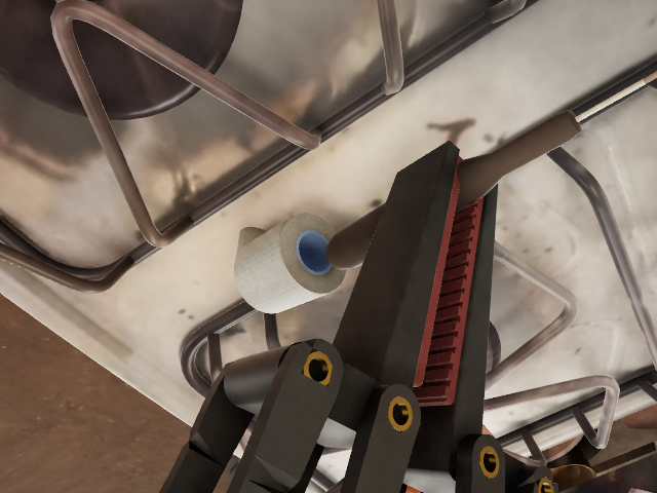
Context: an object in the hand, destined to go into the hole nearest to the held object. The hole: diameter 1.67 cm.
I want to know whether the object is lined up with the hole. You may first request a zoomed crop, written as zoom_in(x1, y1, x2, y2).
zoom_in(250, 190, 390, 330)
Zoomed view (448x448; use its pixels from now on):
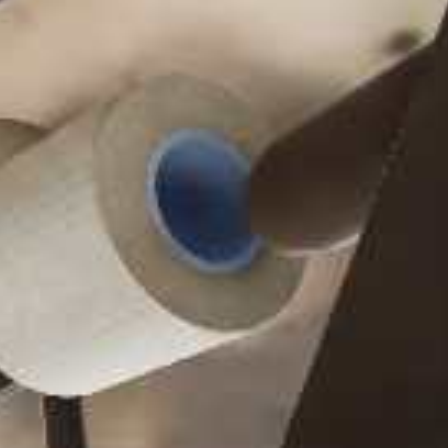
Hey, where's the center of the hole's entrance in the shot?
(207, 200)
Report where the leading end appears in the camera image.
(275, 210)
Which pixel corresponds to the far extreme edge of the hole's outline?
(249, 180)
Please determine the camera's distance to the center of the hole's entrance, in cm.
19.0 cm
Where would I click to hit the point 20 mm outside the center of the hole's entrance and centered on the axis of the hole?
(311, 149)
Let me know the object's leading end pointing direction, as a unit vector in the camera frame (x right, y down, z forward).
[-0.60, 0.36, 0.71]
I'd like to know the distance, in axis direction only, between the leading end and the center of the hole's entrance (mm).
12.6 mm
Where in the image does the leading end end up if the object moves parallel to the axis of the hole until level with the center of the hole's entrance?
(211, 240)
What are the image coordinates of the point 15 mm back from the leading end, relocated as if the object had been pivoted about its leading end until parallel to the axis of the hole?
(360, 171)
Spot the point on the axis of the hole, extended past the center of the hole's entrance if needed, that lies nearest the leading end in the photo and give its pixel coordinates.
(271, 169)
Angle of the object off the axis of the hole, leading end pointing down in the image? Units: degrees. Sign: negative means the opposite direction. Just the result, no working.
+3
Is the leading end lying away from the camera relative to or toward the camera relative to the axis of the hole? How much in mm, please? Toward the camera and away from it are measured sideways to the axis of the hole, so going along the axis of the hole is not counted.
Toward, 2.5 mm
